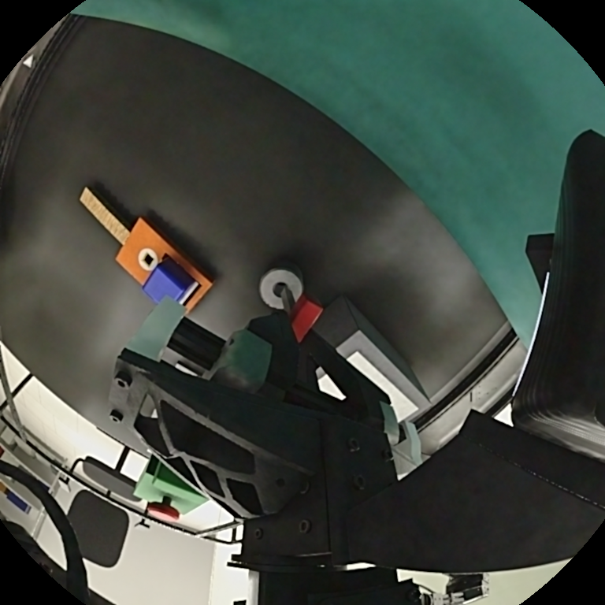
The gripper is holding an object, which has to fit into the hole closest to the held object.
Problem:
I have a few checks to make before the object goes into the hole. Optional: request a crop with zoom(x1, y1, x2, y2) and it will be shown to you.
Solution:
zoom(240, 230, 340, 330)
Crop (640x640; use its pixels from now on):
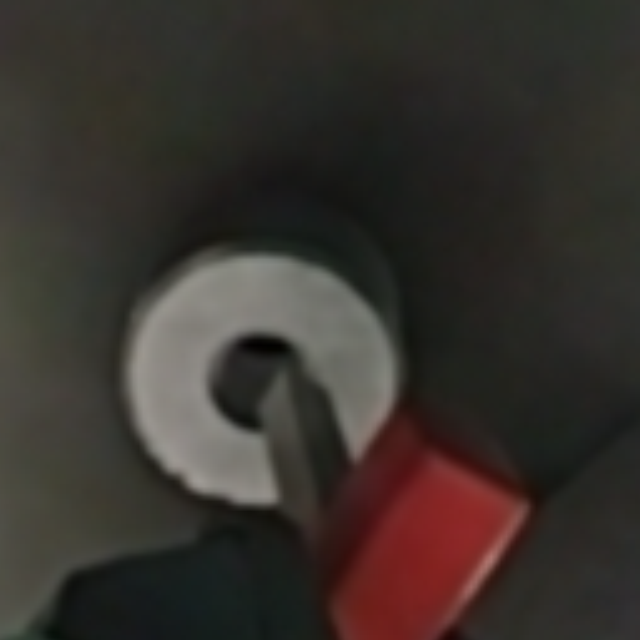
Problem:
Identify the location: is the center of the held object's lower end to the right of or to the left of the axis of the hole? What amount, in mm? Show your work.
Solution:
Leading end at (293, 399), hole at (262, 381)
Gap along the axis ≈ 15.7 mm
Pushed straight in, it lands at (294, 359)
Its miss has a component of 30.4 px to the right
Scale that way ≈ 6.57 px/mm
Offset = 30.4 / 6.57 = 4.6 mm
Final answer: 4.6 mm right
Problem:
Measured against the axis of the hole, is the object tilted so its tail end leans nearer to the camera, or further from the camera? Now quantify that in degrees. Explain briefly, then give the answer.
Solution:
Leading end at (293, 399)
50 mm back along its center line: (334, 550)
If it were straight, that would be at (288, 566)
The difference has a component of 17.1 px nearer to the camera
At about 7.65 px/mm, that's 17.1 / 7.65 = 2.2 mm
Its tail end leans asin(2.2 / 50) = 3° that way, so its leading end points further from the camera
Final answer: 3° nearer
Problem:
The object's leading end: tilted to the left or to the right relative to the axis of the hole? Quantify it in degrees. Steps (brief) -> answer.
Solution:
Leading end at (293, 399)
50 mm back along its center line: (334, 550)
If it were straight, that would be at (288, 566)
The difference has a component of 45.4 px to the right
At about 8.68 px/mm, that's 45.4 / 8.68 = 5.2 mm
Its tail end leans asin(5.2 / 50) = 6° that way, so its leading end points to the left
Final answer: 6° left
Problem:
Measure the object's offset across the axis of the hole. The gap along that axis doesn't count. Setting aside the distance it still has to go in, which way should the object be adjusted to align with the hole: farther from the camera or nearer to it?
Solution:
Farther
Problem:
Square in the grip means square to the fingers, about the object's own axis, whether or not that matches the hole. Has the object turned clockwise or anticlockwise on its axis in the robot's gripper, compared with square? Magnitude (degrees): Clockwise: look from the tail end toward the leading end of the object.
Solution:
4° anticlockwise
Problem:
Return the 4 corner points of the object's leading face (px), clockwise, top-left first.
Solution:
(283, 363), (331, 389), (302, 434), (254, 409)
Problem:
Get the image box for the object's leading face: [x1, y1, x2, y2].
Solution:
[254, 363, 331, 434]
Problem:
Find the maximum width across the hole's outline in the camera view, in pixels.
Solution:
107
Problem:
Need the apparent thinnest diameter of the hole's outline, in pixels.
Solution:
99
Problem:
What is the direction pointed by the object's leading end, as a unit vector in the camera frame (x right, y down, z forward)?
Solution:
[-0.15, -0.38, 0.91]
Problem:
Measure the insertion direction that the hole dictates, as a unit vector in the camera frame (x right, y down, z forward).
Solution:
[-0.05, -0.42, 0.91]
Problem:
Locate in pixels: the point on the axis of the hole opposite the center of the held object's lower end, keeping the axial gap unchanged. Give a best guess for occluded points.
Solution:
(259, 422)
